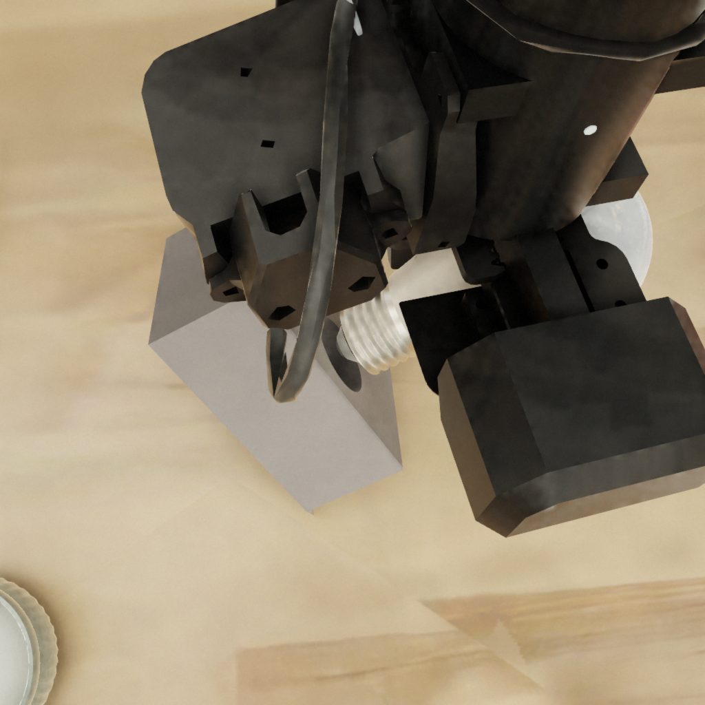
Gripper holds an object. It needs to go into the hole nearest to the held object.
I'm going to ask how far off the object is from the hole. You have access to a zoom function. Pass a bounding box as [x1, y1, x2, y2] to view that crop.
[230, 220, 480, 470]
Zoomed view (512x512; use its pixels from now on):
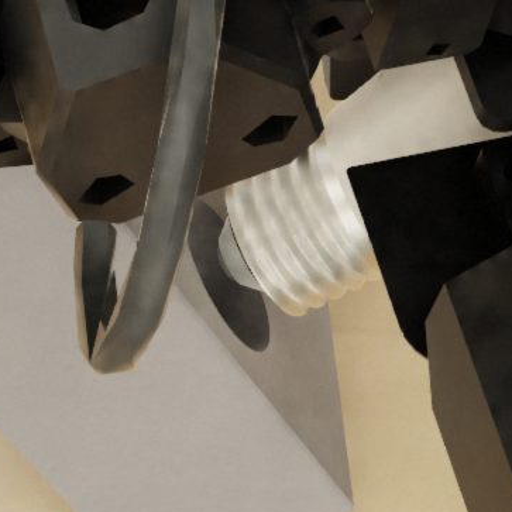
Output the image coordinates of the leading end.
[225, 263]
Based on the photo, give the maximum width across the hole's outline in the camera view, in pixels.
169
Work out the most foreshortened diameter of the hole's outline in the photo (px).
50
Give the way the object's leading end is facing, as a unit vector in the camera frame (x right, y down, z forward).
[-0.86, 0.42, 0.31]
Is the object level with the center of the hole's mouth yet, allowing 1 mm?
Yes
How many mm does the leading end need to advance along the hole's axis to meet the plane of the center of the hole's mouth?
0.2 mm
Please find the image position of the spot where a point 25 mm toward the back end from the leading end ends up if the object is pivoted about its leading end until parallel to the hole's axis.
[357, 200]
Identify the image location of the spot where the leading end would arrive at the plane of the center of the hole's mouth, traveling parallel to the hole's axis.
[225, 264]
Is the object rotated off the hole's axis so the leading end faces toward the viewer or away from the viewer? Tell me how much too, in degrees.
1 deg away
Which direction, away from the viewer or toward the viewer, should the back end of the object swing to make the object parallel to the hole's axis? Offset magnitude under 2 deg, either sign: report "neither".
neither
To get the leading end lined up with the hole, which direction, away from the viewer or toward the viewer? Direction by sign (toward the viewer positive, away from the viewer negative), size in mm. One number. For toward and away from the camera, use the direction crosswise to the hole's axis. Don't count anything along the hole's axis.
+1.2
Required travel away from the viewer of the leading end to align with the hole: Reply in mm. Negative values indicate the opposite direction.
-1.2
